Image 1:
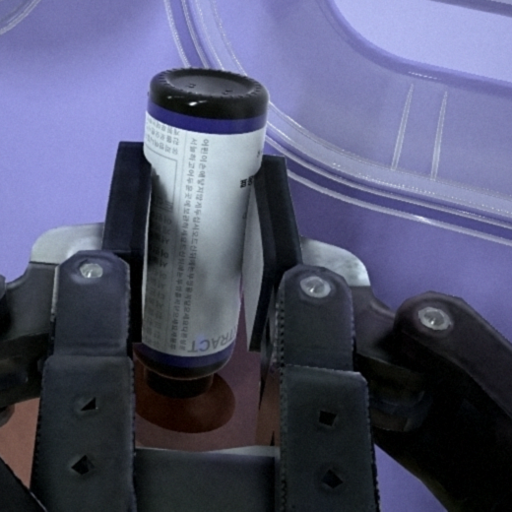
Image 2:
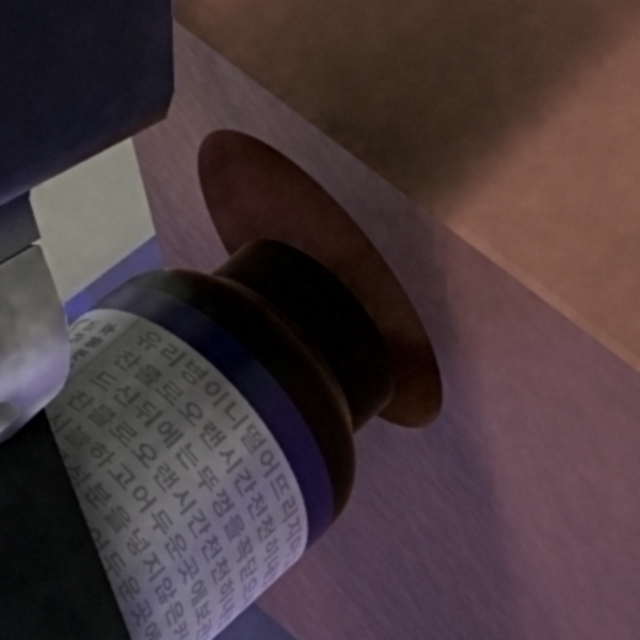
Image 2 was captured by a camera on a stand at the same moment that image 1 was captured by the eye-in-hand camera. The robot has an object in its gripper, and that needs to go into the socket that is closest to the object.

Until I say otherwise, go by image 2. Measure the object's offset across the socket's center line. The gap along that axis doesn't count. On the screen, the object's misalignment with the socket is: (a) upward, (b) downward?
(b) downward
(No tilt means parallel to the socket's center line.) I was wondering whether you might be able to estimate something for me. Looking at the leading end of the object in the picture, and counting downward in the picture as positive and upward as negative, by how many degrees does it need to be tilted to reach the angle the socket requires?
+3°
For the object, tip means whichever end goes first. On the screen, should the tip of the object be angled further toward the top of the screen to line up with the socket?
No
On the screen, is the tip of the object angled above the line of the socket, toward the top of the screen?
Yes
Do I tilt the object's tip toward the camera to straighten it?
Yes.
